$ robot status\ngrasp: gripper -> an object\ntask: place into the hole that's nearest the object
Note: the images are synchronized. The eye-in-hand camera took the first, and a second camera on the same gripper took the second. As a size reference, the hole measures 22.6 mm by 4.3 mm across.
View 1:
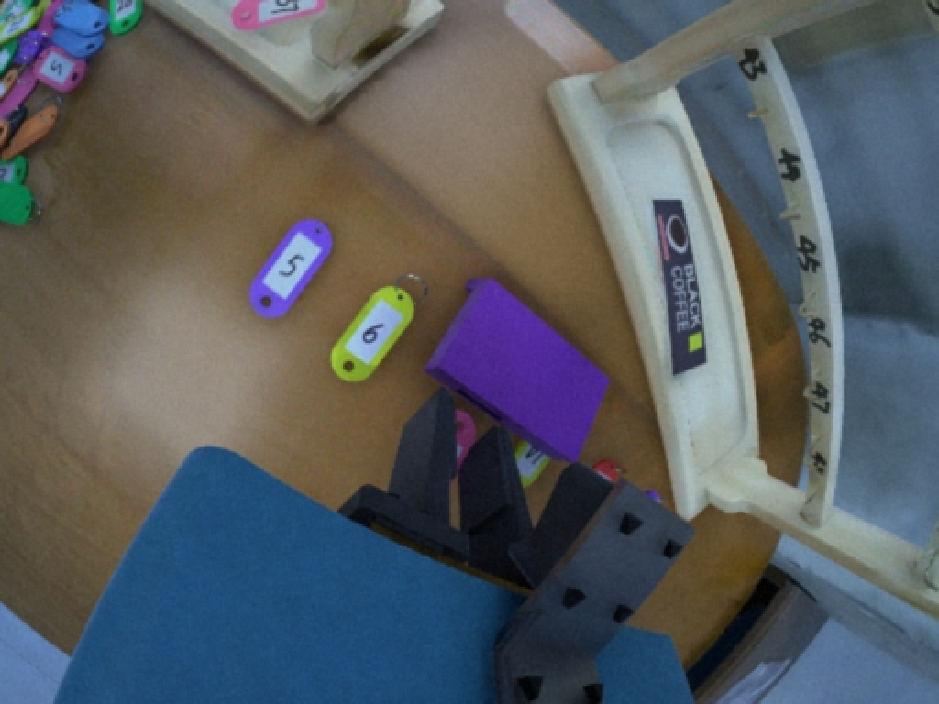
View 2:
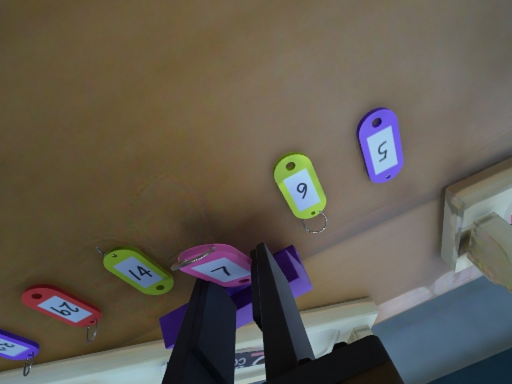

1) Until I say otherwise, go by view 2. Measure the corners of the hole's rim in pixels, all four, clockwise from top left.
[222, 290], [261, 269], [264, 277], [225, 298]

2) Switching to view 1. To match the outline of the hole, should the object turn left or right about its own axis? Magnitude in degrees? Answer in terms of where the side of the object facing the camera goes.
Left, 12°

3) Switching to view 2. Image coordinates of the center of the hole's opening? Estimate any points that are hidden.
[243, 283]

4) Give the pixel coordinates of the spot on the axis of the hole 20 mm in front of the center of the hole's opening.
[226, 277]

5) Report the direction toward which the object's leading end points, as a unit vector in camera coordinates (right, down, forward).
[0.36, 0.44, 0.82]

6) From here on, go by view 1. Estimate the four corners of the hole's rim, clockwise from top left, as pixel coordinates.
[456, 390], [460, 389], [503, 419], [497, 419]

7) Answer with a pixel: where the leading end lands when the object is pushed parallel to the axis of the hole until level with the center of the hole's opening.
[472, 398]

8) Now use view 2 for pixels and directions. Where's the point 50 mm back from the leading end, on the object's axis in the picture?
[191, 251]

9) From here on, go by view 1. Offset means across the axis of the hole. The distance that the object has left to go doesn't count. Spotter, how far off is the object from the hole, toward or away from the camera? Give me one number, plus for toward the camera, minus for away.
+3 mm

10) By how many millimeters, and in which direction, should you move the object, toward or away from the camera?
3 mm away from the camera

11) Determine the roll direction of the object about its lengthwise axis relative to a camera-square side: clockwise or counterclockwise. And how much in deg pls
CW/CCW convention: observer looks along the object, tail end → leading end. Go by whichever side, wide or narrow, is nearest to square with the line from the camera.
Clockwise, 34°

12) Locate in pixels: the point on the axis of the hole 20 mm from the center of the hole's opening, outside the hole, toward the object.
[456, 448]

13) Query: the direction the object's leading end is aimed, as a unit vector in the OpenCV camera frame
[0.48, -0.82, 0.31]

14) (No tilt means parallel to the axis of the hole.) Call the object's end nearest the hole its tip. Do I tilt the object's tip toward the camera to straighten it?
No.

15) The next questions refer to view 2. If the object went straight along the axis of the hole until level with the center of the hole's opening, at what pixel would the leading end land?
[253, 282]

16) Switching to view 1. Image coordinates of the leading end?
[464, 412]

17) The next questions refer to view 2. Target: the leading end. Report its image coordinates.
[248, 280]

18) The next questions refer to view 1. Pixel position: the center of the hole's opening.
[479, 405]

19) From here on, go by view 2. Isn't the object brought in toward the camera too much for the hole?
Yes

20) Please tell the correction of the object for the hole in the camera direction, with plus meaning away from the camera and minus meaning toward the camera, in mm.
+5 mm
